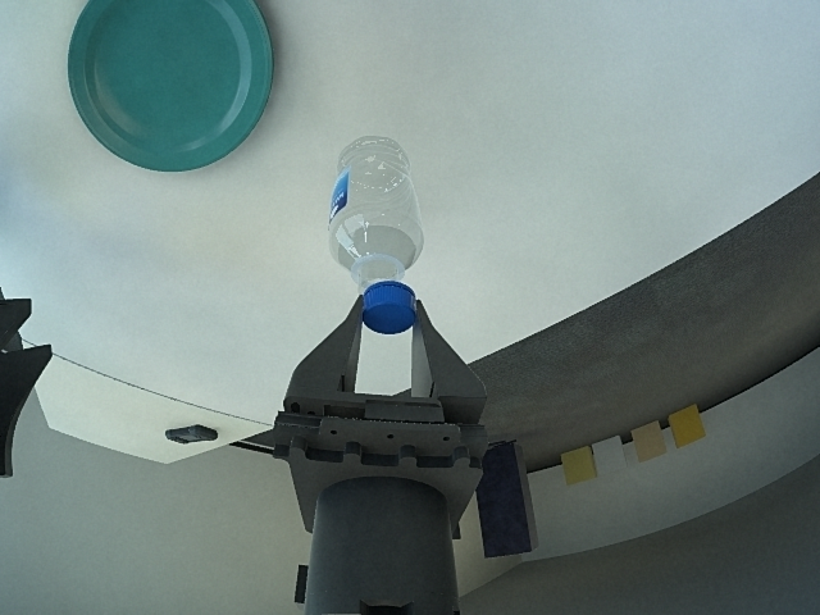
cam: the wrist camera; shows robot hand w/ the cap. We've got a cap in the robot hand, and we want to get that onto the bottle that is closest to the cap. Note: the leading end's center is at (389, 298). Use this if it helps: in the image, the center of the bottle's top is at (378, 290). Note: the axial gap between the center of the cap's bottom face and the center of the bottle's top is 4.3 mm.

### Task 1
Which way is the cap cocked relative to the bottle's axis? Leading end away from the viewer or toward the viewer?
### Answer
away
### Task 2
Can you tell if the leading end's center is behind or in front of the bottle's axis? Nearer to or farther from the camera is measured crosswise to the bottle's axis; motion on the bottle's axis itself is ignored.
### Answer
behind
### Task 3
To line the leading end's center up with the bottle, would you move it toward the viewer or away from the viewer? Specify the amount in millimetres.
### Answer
3.1 mm toward
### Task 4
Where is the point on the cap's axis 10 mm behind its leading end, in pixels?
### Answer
(389, 312)
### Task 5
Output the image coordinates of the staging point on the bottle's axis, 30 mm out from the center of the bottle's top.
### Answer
(381, 336)
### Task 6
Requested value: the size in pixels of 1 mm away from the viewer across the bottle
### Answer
1.1
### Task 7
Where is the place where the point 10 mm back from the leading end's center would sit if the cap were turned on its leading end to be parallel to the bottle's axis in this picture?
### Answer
(390, 313)
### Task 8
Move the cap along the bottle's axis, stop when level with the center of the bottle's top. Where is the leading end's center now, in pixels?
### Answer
(388, 292)
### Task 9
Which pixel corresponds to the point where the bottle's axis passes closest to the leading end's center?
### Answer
(379, 296)
